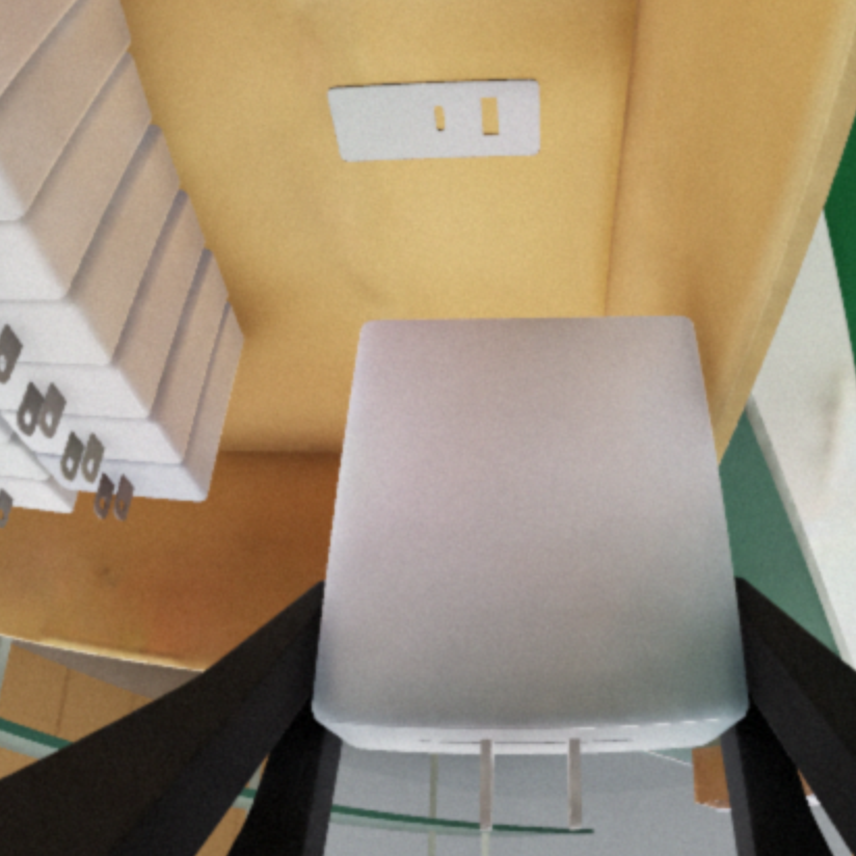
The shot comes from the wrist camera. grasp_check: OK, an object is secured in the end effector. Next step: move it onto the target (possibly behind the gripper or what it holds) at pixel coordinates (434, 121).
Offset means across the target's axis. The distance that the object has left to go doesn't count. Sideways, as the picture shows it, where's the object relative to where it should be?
Too far right

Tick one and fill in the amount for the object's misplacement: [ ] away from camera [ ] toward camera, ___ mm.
Toward camera, 8.0 mm

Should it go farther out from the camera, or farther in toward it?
Farther out from the camera, 8.0 mm.
